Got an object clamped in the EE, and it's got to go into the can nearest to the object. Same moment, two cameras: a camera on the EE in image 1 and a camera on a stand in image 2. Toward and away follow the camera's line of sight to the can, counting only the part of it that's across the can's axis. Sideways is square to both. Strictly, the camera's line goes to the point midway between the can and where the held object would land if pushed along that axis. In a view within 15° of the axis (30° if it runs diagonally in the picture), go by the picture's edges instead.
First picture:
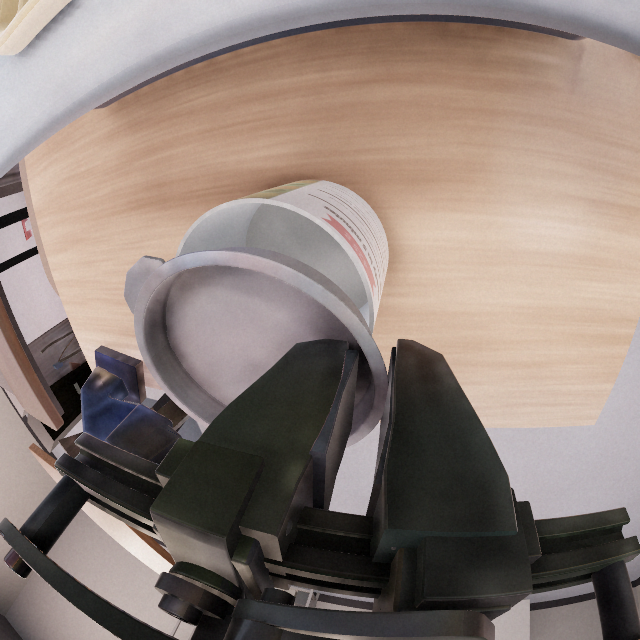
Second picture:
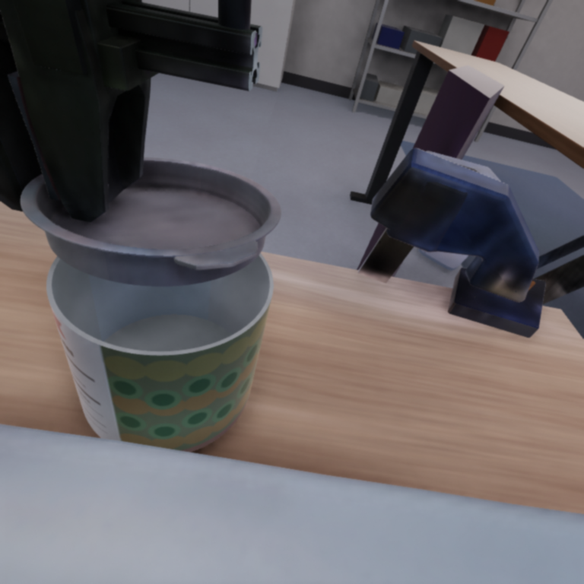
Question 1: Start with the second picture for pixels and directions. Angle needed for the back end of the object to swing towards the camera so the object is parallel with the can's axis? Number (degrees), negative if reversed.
6

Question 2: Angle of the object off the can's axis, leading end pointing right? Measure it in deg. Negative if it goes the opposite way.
0

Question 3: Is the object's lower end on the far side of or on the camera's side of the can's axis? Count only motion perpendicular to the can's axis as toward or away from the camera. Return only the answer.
Far side
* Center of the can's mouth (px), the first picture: (261, 310)
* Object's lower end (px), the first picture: (262, 352)
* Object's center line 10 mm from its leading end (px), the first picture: (248, 378)
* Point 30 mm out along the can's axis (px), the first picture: (204, 375)
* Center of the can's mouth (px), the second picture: (170, 271)
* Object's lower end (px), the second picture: (164, 228)
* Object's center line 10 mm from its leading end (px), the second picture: (163, 196)
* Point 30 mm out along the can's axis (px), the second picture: (168, 178)
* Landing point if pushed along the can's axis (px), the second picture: (165, 256)
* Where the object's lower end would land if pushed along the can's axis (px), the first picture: (276, 332)
